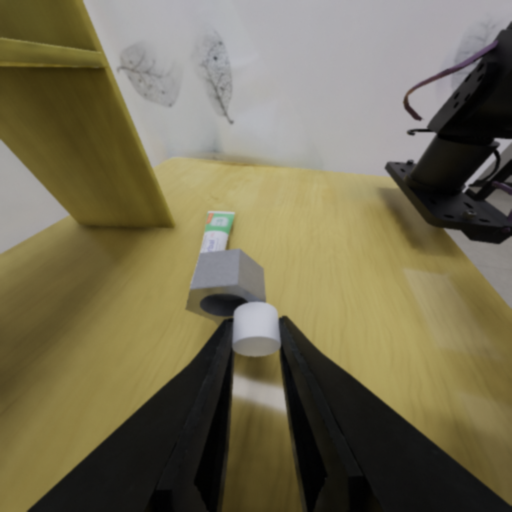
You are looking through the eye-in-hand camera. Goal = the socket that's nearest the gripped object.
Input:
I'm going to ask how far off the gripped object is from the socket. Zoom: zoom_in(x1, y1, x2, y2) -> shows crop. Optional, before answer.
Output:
zoom_in(130, 210, 330, 410)
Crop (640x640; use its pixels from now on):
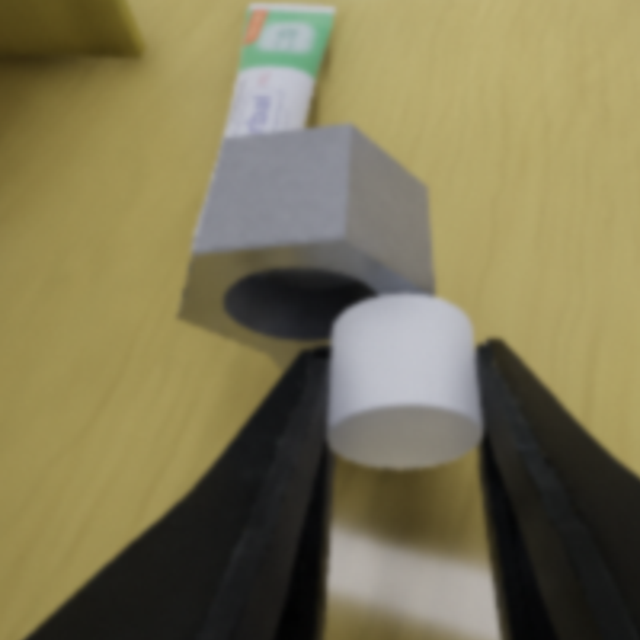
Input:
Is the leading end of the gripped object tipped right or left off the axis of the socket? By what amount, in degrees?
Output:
1 degree right
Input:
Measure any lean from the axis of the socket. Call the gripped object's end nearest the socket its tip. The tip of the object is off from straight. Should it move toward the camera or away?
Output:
toward
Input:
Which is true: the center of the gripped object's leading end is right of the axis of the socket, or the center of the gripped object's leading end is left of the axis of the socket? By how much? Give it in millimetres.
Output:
17.4 mm right
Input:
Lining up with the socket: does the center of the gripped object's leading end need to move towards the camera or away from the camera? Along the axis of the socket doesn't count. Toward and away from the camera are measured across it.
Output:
Towards
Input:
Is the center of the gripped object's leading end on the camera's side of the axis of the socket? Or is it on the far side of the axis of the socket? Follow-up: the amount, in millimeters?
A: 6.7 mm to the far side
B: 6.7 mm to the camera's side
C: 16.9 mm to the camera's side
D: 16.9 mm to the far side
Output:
A
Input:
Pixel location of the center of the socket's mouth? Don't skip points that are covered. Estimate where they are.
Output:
[303, 308]
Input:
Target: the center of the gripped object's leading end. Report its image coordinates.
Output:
[402, 333]
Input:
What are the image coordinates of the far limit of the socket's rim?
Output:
[307, 341]
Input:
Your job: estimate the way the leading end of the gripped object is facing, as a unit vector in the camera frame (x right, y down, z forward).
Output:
[-0.02, -0.65, 0.76]
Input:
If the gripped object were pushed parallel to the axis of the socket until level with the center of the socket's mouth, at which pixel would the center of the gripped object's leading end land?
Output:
[402, 326]
